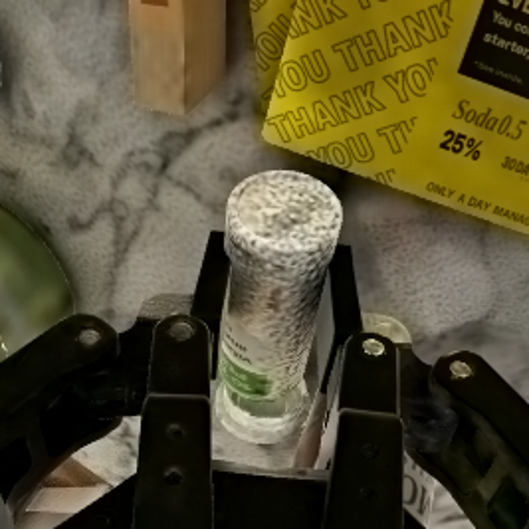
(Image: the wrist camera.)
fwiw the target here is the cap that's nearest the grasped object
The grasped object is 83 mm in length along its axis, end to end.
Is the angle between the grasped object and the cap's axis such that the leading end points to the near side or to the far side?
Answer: far side

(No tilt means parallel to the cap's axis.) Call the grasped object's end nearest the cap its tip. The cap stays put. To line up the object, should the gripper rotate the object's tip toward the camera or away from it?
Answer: Rotate the tip 11° toward the camera.

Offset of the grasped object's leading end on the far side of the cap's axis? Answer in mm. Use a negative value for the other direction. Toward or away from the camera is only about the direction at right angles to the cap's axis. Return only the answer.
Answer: 2.6

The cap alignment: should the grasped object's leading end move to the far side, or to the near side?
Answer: near side

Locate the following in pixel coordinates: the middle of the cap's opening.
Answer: (266, 386)

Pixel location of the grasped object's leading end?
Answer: (260, 374)

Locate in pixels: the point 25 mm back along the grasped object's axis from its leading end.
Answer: (266, 336)

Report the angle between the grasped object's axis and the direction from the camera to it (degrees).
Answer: 29°

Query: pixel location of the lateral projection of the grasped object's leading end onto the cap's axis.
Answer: (267, 381)

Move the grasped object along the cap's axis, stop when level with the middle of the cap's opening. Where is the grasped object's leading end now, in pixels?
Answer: (259, 379)
